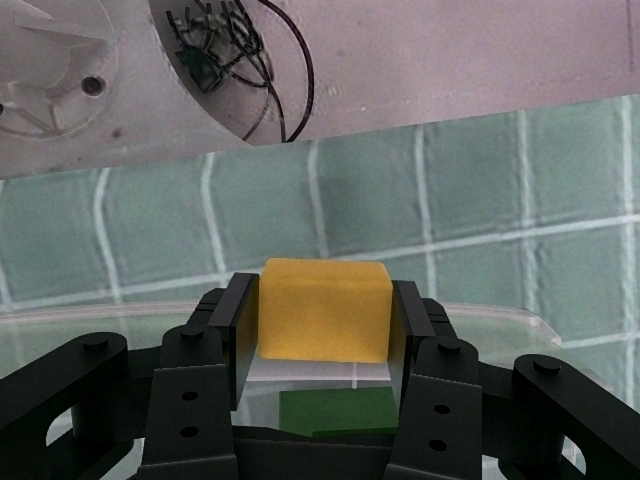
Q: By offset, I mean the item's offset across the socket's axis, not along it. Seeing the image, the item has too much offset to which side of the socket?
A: The left

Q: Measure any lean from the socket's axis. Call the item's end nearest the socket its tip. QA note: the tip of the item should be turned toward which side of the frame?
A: Right

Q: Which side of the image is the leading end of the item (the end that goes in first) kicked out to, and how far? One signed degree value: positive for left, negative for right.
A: 3°

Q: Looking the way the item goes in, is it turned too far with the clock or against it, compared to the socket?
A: With it

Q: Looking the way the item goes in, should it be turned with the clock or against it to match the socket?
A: Against it

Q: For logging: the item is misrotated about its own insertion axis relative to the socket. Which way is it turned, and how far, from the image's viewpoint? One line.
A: clockwise 4 degrees
